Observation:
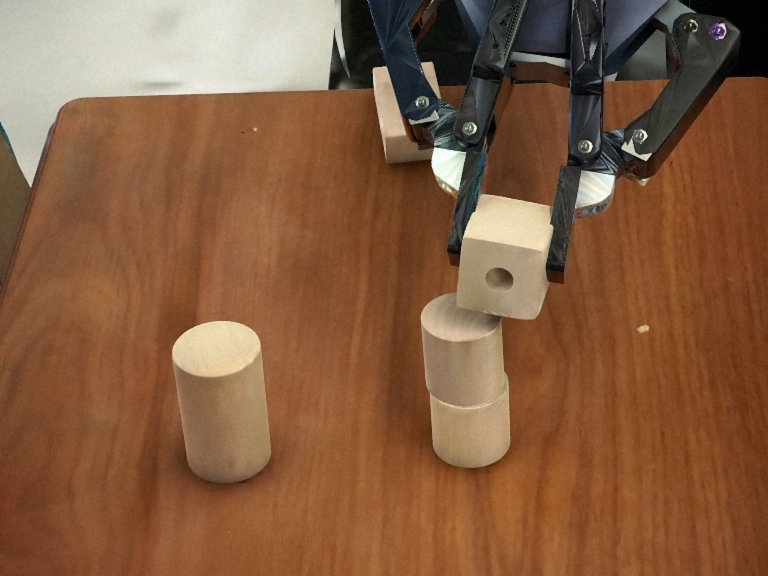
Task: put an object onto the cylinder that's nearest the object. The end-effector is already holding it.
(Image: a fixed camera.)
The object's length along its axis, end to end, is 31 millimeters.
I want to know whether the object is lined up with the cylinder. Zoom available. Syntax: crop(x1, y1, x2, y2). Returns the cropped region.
crop(390, 130, 710, 450)
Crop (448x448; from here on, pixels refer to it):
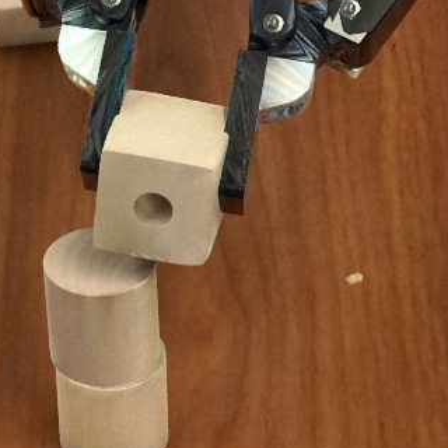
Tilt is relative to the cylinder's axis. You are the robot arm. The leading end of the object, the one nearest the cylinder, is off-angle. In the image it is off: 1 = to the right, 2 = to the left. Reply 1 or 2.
2
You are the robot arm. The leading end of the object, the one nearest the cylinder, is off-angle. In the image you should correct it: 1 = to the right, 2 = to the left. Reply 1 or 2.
1
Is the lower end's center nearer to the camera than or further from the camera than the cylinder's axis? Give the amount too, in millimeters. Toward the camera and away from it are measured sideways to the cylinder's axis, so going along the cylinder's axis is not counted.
Further, 2.3 mm
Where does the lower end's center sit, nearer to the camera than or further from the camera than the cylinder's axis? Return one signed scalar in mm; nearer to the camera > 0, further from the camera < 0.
-2.3
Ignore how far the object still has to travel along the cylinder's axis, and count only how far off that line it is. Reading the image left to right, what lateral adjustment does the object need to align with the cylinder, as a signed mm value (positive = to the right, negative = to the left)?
-15.6 mm
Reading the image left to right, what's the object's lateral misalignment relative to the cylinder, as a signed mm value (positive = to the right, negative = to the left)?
+15.6 mm
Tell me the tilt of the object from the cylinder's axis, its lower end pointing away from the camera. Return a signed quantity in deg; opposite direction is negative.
-1
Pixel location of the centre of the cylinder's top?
[99, 260]
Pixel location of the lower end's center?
[159, 228]
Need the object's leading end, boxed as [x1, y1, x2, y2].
[90, 186, 226, 271]
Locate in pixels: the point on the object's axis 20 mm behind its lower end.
[166, 163]
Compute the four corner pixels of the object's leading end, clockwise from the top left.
[115, 186], [226, 206], [204, 271], [90, 249]
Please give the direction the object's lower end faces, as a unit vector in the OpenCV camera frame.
[-0.05, 0.81, 0.59]
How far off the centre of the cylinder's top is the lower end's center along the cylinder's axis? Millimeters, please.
7.7 mm
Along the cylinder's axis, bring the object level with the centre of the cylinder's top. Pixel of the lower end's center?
[160, 252]
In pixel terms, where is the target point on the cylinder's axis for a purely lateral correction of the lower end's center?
[97, 236]
